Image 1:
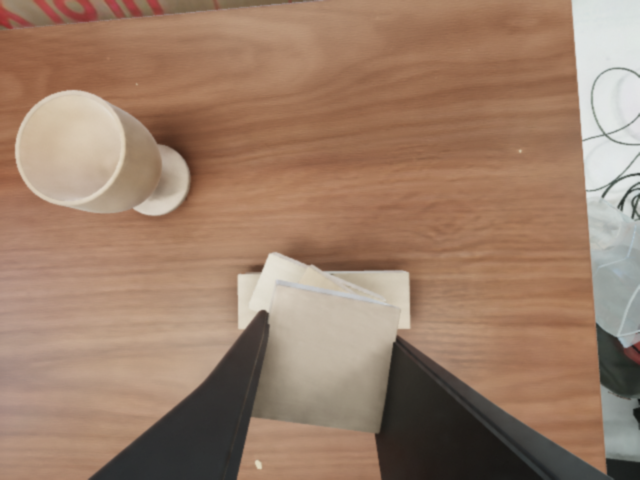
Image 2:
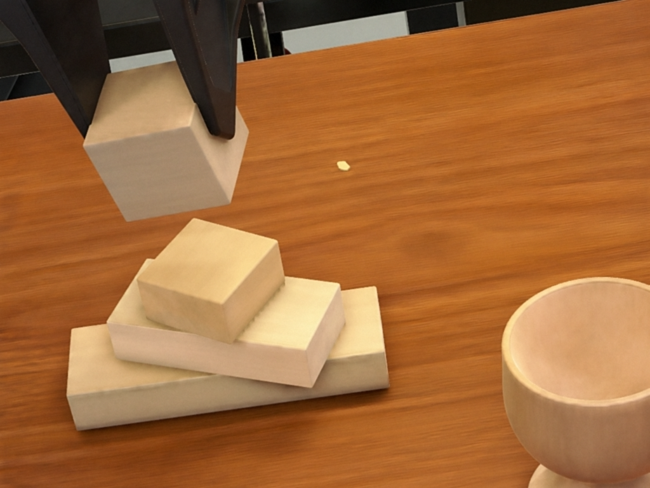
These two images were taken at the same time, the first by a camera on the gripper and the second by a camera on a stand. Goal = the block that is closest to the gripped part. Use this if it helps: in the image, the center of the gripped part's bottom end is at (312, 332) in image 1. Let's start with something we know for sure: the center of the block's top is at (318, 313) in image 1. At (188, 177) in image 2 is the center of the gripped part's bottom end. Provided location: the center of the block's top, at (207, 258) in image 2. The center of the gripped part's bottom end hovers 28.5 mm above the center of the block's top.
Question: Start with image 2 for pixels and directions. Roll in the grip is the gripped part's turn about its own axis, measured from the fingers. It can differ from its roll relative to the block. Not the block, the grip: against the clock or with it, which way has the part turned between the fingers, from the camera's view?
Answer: with

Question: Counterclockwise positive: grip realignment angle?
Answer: +2°

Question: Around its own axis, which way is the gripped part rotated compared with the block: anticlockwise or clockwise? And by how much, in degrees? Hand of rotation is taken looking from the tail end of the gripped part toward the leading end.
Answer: Anticlockwise, 21°

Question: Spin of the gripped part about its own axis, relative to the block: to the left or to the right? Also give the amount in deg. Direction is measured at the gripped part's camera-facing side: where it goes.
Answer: Right, 21°

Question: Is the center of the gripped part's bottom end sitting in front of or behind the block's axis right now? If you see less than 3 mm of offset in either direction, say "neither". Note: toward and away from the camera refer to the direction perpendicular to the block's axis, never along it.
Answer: neither
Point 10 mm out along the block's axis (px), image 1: (316, 319)
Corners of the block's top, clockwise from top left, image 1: (308, 265), (366, 303), (328, 363), (270, 324)
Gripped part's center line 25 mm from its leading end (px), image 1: (326, 356)
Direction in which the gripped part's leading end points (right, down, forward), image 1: [-0.16, 0.08, 0.98]
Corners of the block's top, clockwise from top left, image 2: (193, 216), (279, 239), (221, 304), (134, 278)
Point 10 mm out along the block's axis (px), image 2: (200, 230)
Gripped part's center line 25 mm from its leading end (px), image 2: (151, 107)
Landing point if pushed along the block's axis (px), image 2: (207, 260)
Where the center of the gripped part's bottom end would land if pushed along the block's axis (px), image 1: (318, 312)
